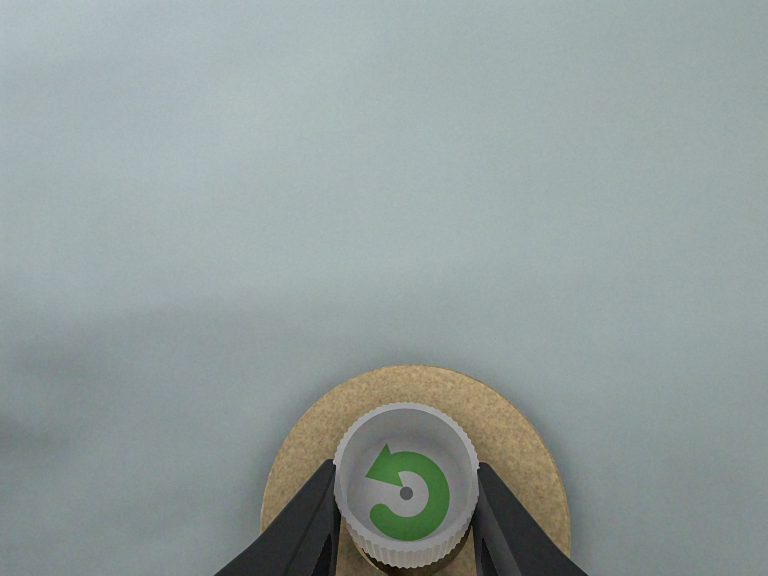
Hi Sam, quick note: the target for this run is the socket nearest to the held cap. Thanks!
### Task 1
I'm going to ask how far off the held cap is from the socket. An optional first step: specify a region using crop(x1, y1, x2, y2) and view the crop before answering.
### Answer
crop(300, 336, 540, 576)
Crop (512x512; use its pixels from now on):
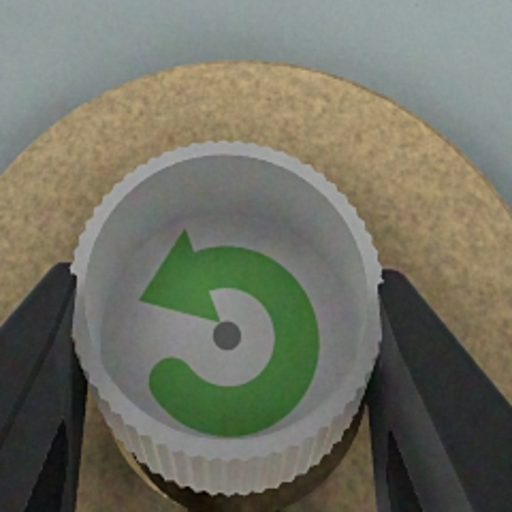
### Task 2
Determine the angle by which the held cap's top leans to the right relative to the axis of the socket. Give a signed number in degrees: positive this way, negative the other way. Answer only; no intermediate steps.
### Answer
5
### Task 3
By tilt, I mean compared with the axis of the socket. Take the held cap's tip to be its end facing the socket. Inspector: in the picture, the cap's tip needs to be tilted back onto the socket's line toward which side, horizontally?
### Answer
Right
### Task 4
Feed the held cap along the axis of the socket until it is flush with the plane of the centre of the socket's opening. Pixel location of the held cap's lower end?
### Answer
[233, 355]
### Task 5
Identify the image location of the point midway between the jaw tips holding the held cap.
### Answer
[226, 310]
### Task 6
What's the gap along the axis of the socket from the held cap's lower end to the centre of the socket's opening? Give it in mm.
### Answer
Unclear from nearly end-on: probably 2 to 16 mm. A side view would help.
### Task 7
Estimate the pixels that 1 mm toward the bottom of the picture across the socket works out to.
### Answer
9.1
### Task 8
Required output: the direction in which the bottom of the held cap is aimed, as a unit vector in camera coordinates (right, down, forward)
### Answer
[0.04, 0.67, 0.74]
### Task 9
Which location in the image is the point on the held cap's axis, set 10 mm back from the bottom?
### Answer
[225, 309]
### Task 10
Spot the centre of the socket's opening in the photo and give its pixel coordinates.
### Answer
[231, 358]
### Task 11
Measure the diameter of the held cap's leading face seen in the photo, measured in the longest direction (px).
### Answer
289
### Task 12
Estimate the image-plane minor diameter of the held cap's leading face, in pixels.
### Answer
274
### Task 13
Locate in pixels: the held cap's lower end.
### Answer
[226, 341]
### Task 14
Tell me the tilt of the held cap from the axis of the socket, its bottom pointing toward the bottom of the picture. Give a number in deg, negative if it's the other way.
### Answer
7
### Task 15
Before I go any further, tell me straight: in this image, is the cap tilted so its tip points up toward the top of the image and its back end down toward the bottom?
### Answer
No
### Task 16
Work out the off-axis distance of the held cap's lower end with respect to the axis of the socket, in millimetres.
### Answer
0.4
